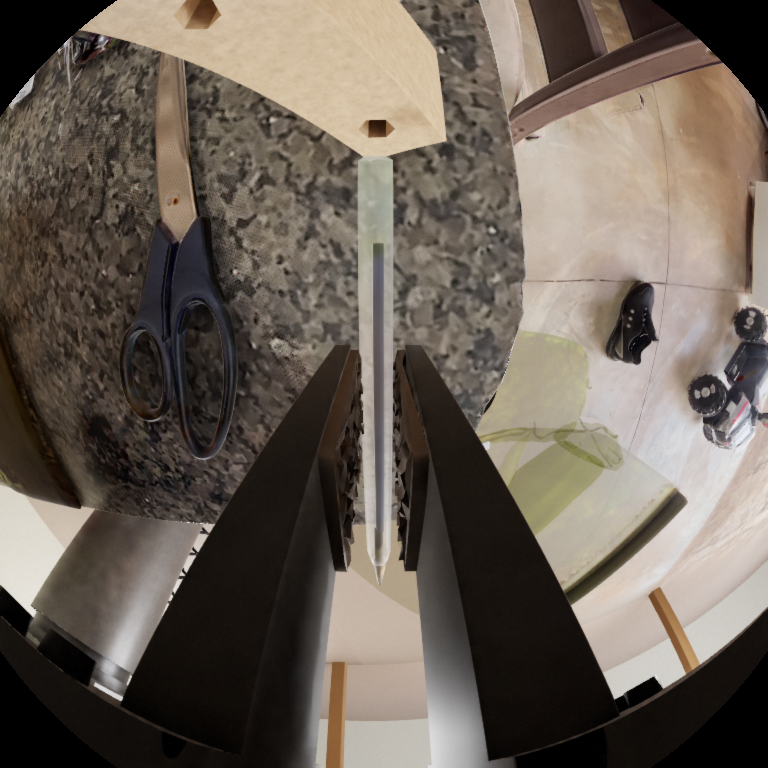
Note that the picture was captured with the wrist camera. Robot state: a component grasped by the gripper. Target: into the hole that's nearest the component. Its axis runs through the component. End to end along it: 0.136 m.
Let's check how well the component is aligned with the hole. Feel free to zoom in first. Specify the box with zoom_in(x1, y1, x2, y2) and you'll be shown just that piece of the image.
zoom_in(270, 70, 510, 310)
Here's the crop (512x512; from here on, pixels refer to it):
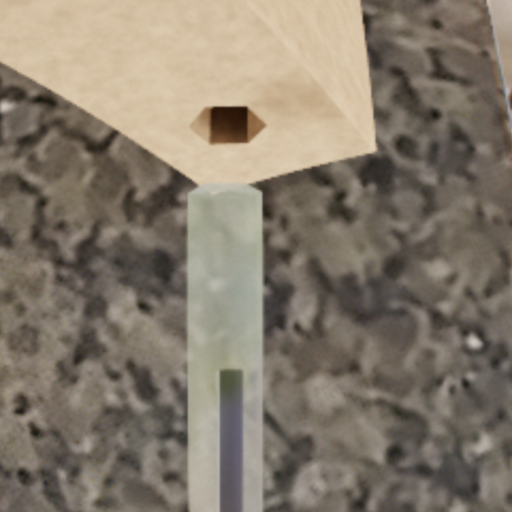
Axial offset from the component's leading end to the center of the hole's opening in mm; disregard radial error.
12 mm
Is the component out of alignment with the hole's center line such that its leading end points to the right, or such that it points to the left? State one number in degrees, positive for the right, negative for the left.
-0.2
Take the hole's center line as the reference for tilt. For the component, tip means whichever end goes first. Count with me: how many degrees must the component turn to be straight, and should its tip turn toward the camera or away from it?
11.1 degrees, away from the camera.
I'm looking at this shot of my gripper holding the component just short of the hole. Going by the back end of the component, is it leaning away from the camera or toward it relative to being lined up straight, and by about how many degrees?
Away from the camera, 11.1°
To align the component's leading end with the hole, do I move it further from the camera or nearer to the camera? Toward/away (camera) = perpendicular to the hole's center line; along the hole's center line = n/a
Further
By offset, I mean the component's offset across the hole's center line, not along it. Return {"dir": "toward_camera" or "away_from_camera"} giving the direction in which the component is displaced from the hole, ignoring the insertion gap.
{"dir": "toward_camera"}
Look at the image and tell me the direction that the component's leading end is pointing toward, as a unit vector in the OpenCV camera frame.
[0.00, -0.94, -0.34]
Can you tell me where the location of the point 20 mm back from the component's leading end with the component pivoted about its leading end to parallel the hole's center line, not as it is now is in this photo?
[224, 356]
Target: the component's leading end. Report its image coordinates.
[224, 191]
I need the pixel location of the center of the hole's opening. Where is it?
[227, 125]
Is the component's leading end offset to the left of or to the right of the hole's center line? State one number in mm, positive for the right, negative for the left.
0
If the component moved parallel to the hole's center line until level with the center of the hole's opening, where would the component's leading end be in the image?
[225, 107]
